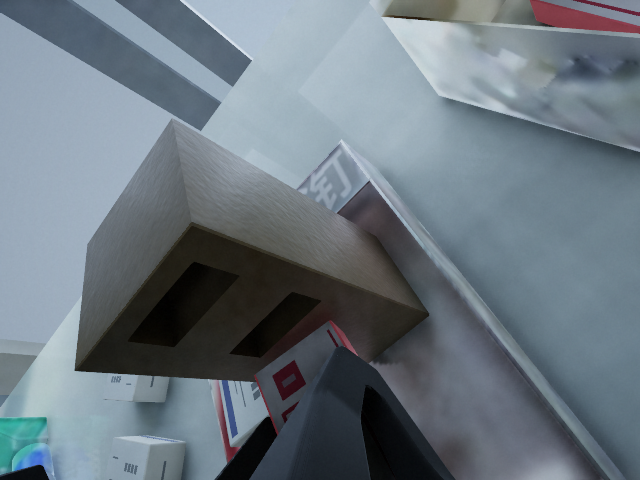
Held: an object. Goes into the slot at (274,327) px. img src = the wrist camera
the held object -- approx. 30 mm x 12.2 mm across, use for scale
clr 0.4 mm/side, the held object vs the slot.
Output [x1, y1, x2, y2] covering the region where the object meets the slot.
[200, 220, 420, 440]
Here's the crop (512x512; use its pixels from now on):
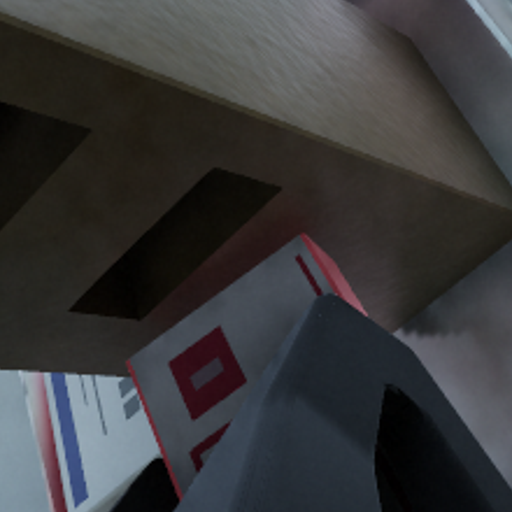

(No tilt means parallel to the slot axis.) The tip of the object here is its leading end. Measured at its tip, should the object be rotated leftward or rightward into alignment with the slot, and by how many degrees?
Rightward, 6°

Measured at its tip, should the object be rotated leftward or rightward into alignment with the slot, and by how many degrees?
Rightward, 6°

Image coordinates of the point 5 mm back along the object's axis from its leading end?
(247, 337)

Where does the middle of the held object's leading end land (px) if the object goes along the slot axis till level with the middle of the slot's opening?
(223, 282)

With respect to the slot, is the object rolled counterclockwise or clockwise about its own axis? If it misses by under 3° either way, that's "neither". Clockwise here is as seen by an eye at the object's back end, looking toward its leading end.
clockwise

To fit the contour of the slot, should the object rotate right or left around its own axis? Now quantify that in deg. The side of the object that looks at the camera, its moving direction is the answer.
left, 20°

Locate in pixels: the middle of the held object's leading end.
(232, 307)

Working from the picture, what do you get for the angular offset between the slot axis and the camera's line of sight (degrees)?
59°

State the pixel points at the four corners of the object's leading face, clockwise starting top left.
(124, 361), (303, 231), (332, 258), (167, 378)

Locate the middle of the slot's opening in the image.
(173, 250)

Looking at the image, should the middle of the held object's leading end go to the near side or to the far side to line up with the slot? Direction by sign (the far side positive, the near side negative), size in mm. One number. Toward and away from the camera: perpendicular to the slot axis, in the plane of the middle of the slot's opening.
-13.0

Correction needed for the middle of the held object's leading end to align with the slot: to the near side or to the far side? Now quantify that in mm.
near side, 13.0 mm

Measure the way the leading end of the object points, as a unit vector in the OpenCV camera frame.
[-0.45, -0.63, 0.63]

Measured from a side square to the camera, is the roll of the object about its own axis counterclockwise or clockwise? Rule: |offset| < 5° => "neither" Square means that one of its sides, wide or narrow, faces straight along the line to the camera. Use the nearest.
counterclockwise
